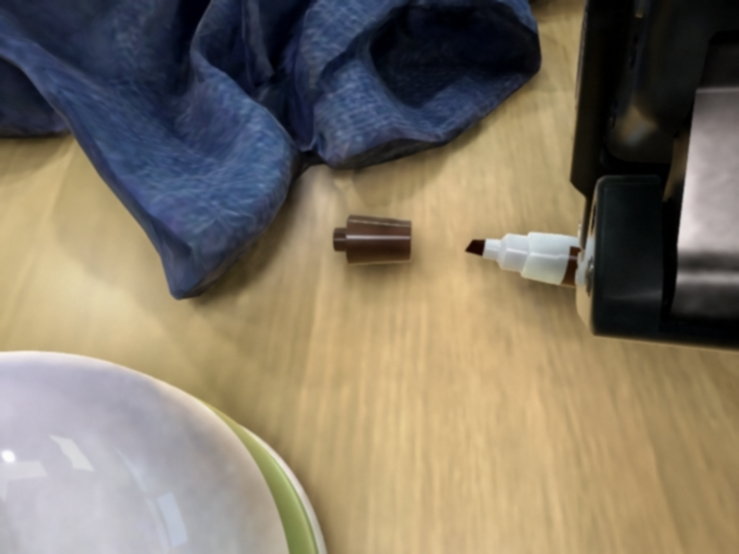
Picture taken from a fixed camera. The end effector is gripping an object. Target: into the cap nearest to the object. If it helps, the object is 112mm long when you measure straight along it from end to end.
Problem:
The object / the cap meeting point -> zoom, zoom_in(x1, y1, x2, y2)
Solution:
zoom_in(380, 150, 590, 360)
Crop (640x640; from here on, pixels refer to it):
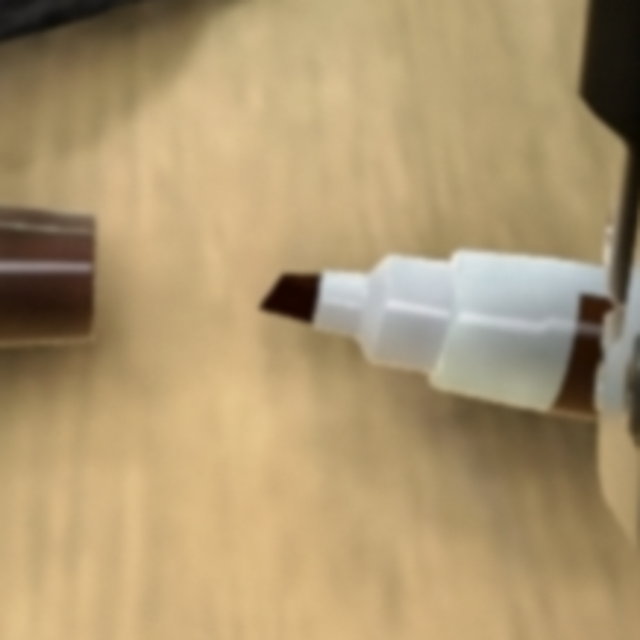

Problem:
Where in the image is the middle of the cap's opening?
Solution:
[94, 277]

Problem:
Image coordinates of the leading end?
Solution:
[261, 294]

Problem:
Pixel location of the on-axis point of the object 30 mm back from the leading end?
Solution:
[528, 336]

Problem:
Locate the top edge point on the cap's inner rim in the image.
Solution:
[95, 219]

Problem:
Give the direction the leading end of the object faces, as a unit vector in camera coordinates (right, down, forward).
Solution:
[-0.97, -0.17, 0.19]

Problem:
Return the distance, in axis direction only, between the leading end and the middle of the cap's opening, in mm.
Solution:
19 mm

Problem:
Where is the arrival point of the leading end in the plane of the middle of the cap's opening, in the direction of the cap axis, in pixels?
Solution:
[93, 290]

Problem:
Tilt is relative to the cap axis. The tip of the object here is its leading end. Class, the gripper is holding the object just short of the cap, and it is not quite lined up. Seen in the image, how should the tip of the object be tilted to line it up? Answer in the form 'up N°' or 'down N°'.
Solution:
down 7.9°

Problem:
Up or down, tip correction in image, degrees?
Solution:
Down 7.9°

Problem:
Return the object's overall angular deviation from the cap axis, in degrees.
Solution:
10.4°
